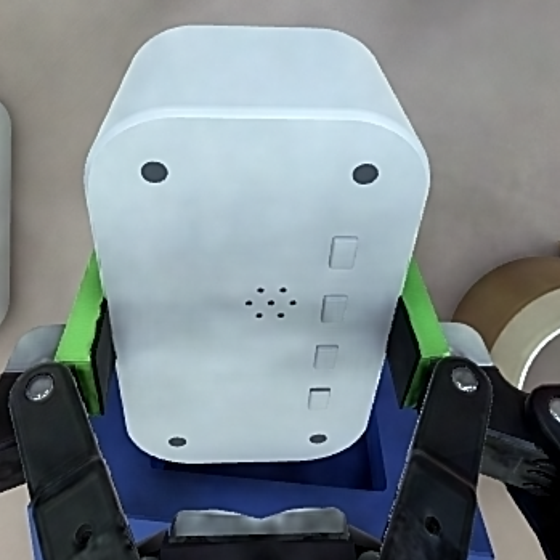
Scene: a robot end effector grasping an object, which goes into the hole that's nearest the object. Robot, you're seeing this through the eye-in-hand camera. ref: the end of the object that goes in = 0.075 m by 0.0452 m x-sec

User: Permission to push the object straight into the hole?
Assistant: No. Swing the object's tail end 12° further from the camera, pivoting on its leading end. Roll it 7° clockwise, as seen from its tail end. Shift the object 0.93 cm to the right and 0.46 cm further from the camera. Then push it straight in.
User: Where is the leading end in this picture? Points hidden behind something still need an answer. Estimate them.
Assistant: (247, 393)
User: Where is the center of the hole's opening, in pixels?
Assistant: (271, 409)
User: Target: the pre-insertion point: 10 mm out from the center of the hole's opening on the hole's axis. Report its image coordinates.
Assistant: (272, 389)
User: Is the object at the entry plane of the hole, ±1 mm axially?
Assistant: No
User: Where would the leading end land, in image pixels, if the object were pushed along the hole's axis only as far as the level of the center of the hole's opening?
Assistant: (246, 419)
